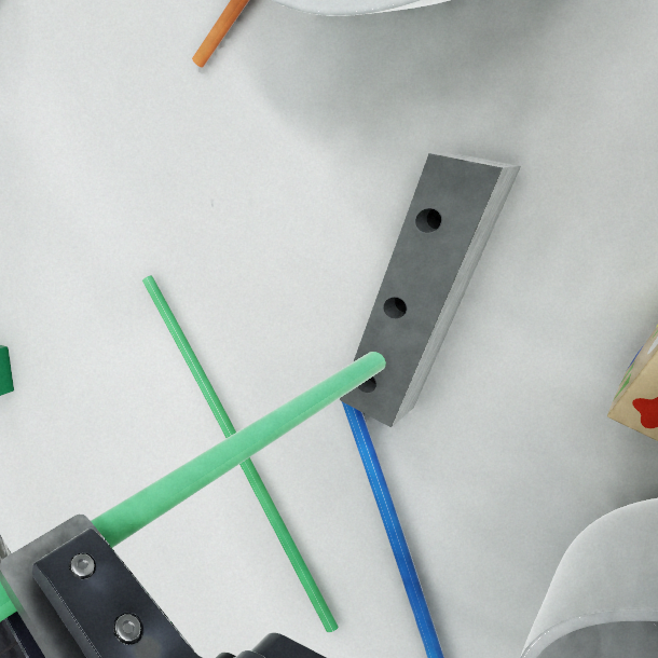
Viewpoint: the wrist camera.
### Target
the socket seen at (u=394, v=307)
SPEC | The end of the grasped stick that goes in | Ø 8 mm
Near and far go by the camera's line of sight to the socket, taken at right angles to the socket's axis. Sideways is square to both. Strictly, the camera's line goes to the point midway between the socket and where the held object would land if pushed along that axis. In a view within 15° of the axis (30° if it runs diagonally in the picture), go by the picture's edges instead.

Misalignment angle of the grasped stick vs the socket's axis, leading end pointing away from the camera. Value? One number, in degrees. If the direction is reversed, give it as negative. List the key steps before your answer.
If it were straight, the grasped stick would be seen about 28° from end-on
It's seen about 34° from end-on
Its tail end leans 34 - 28 = 6° away from the camera, so its leading end points towards the camera
Final answer: -6
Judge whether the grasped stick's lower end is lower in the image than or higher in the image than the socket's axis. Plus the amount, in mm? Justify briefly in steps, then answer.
Leading end at [375, 361], socket at [394, 307]
Gap along the axis ≈ 33.9 mm
Pushed straight in, it lands at [408, 340]
Its miss has a component of 35.2 px down in the image
Scale that way ≈ 2.41 px/mm
Offset = 35.2 / 2.41 = 14.6 mm
Final answer: lower, 14.6 mm
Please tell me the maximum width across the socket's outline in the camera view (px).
23 px
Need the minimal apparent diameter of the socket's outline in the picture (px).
21 px
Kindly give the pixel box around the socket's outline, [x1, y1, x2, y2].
[383, 297, 406, 318]
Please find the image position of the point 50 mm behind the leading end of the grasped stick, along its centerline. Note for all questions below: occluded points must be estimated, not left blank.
[299, 409]
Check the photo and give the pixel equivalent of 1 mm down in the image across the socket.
2.4
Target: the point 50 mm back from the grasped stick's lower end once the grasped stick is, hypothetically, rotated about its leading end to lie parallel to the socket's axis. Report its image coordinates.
[310, 403]
